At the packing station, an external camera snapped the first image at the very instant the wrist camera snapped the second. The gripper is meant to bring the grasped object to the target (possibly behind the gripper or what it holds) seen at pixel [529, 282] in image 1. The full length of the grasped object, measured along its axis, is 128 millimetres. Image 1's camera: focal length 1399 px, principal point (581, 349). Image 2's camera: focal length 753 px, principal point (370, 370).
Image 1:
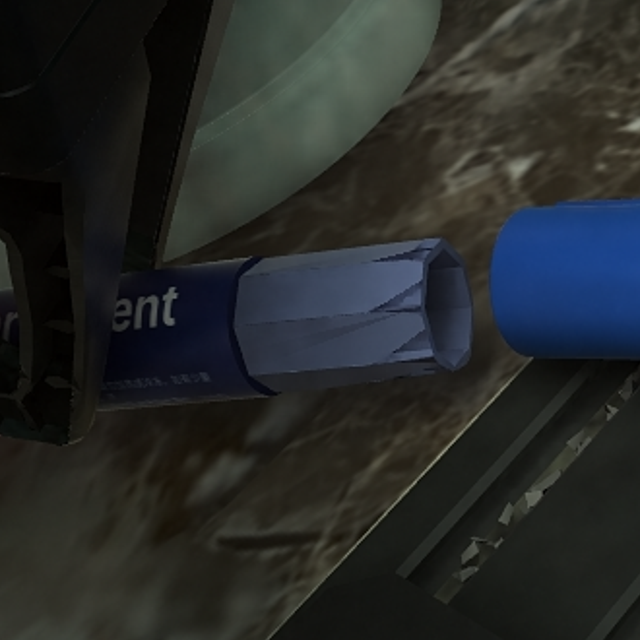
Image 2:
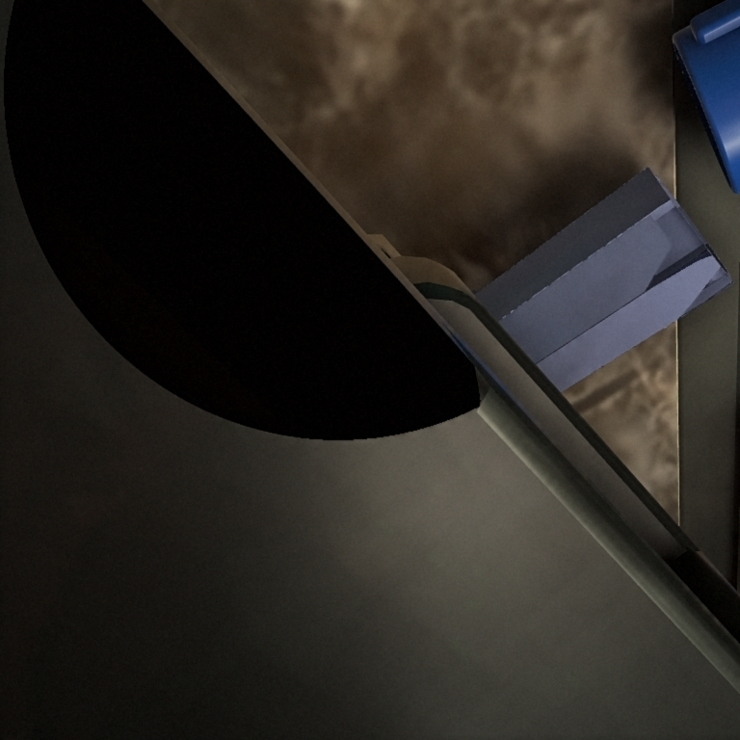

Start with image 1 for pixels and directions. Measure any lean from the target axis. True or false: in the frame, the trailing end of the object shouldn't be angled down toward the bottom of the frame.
True

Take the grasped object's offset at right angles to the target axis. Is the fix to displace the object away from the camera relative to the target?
Yes

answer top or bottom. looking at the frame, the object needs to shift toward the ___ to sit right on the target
top

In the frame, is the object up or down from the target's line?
It's down from the line in the frame.

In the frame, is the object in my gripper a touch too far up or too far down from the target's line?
down

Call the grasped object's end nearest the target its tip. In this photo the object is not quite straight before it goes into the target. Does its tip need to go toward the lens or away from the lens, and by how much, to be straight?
Toward the lens, 12°

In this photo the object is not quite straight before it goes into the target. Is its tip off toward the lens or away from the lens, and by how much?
Away from the lens, 12°
